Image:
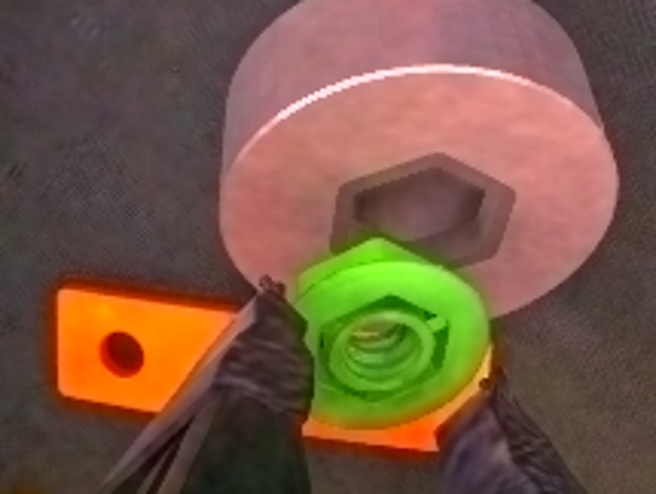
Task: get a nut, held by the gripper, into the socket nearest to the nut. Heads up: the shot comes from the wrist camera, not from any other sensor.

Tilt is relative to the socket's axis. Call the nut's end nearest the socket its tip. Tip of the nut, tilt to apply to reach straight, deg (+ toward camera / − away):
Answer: 15°
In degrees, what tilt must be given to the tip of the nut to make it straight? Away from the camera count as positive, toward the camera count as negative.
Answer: -15°
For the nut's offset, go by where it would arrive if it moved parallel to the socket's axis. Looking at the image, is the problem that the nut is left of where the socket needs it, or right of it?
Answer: It's left of it.
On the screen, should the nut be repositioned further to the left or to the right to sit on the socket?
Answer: It should be repositioned further to the right.
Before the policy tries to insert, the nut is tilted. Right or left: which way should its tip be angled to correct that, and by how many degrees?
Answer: Right, 8 degrees
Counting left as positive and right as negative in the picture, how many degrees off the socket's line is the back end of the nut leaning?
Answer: -8°
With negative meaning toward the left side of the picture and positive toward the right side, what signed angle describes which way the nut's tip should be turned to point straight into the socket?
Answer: +8°
